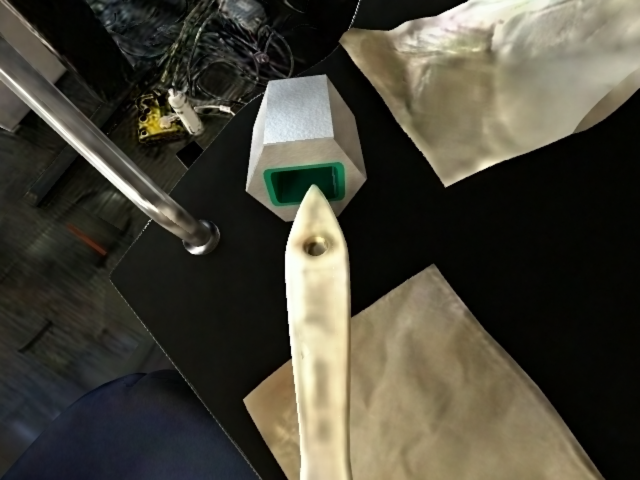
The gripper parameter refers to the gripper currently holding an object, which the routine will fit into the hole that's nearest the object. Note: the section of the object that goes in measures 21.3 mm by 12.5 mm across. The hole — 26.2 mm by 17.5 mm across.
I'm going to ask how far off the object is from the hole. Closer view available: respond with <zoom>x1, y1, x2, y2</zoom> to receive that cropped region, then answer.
<zoom>150, 150, 430, 430</zoom>
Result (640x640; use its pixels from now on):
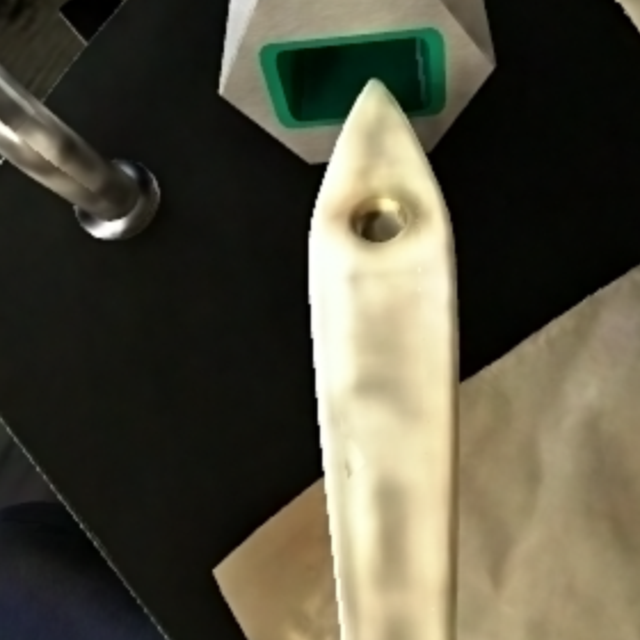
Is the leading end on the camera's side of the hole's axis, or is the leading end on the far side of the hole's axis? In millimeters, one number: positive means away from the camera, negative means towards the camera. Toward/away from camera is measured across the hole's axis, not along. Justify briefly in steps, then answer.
Leading end at (377, 99), hole at (356, 81)
Gap along the axis ≈ 2.4 mm
Pushed straight in, it lands at (376, 90)
Its miss has a component of 9.1 px away from the camera
Scale that way ≈ 4.1 px/mm
Offset = 9.1 / 4.1 = 2.2 mm
Answer: 2.2
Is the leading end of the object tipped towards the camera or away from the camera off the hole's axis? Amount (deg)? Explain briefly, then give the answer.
Leading end at (377, 99)
50 mm back along its center line: (391, 369)
If it were straight, that would be at (392, 366)
The difference has a component of 3.2 px away from the camera
At about 3.0 px/mm, that's 3.2 / 3.0 = 1.1 mm
Its back end leans asin(1.1 / 50) = 1° that way, so its leading end points towards the camera
Answer: 1° towards
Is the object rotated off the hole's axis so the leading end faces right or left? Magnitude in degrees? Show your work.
Leading end at (377, 99)
50 mm back along its center line: (391, 369)
If it were straight, that would be at (392, 366)
The difference has a component of 1.5 px left
At about 7.38 px/mm, that's 1.5 / 7.38 = 0.2 mm
Its back end leans asin(0.2 / 50) = 0° that way
Answer: 0°
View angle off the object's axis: 47°
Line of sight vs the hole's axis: 44°
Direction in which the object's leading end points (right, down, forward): [-0.05, -0.82, 0.57]
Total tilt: 1°
